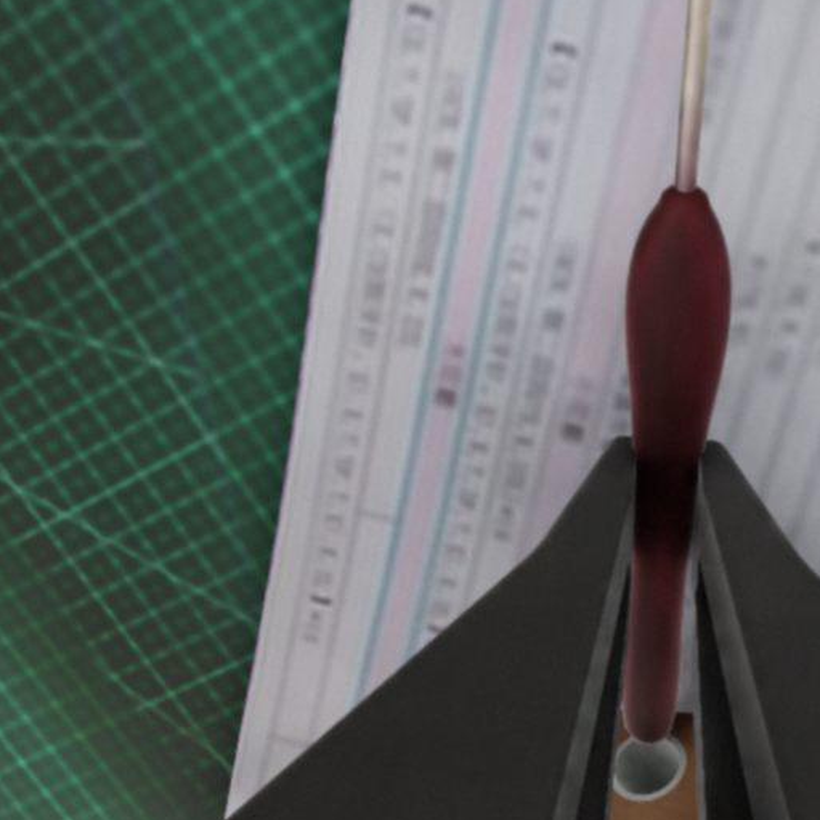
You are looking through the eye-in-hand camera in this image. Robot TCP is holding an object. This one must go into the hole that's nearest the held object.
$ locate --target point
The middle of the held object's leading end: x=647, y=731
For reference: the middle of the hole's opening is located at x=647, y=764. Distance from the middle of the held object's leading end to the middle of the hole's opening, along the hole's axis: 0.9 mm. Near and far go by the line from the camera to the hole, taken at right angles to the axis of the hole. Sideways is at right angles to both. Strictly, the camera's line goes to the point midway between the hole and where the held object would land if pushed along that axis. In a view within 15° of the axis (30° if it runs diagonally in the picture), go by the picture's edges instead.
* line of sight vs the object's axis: 29°
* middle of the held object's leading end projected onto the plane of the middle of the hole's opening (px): x=649, y=734
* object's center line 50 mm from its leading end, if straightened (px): x=539, y=522
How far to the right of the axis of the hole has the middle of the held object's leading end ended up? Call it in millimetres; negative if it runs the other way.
+2
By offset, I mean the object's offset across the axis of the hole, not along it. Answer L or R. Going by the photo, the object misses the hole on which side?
R
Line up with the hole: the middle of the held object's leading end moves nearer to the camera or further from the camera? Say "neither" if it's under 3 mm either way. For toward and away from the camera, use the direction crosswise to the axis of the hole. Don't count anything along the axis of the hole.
nearer
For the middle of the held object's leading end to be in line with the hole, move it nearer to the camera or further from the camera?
nearer
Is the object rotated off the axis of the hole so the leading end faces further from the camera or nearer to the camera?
further
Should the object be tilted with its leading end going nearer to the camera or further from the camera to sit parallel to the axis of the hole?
nearer
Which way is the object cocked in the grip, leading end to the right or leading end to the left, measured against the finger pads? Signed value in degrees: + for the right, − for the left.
-1
